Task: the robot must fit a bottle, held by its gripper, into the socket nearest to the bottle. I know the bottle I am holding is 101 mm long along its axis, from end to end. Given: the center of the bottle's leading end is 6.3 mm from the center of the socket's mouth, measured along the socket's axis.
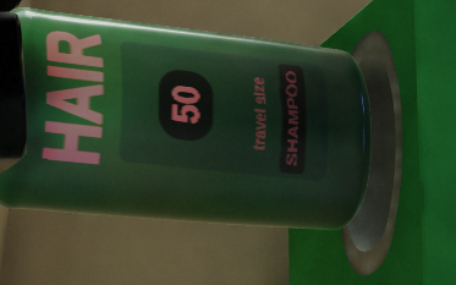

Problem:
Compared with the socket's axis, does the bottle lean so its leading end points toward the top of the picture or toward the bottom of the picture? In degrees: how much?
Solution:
0°
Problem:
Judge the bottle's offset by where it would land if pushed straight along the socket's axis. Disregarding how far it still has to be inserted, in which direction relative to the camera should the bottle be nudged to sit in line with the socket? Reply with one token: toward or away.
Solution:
away
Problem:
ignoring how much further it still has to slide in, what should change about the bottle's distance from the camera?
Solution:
make it farther
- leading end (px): (350, 140)
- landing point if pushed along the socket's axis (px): (376, 143)
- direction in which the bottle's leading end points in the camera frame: [0.94, 0.09, 0.33]
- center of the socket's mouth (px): (367, 152)
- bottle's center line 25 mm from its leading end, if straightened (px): (243, 129)
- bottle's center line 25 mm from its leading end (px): (244, 130)
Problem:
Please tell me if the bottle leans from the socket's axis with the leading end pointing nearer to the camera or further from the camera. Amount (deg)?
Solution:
further, 1°
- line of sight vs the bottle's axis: 66°
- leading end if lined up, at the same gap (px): (341, 149)
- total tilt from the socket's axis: 2°
